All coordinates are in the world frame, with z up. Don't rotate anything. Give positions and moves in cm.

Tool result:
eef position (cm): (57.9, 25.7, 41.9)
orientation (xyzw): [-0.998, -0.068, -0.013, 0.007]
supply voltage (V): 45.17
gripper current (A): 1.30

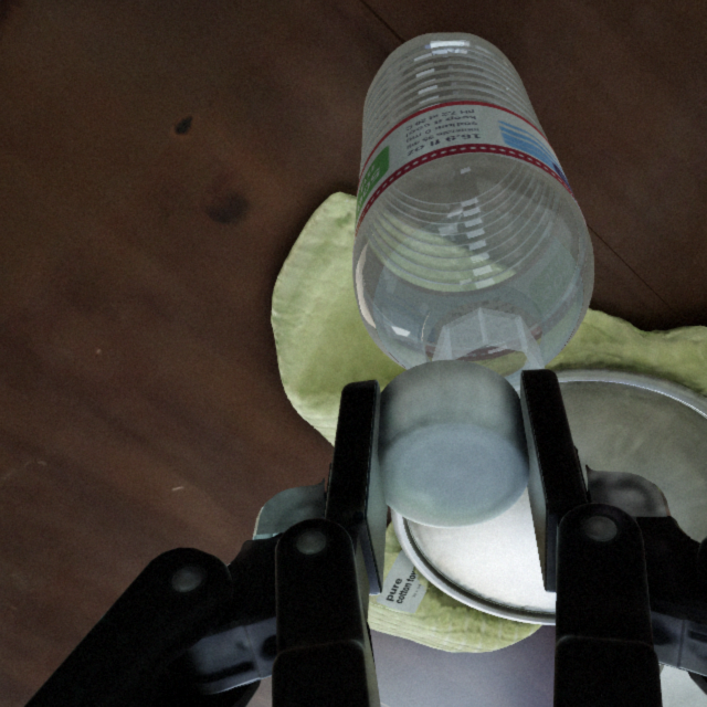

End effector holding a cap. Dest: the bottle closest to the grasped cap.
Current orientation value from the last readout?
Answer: [-0.998, -0.068, -0.013, 0.007]
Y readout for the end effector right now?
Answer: 25.7 cm
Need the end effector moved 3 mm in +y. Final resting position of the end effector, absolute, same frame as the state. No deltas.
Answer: (57.9, 26.0, 41.9)
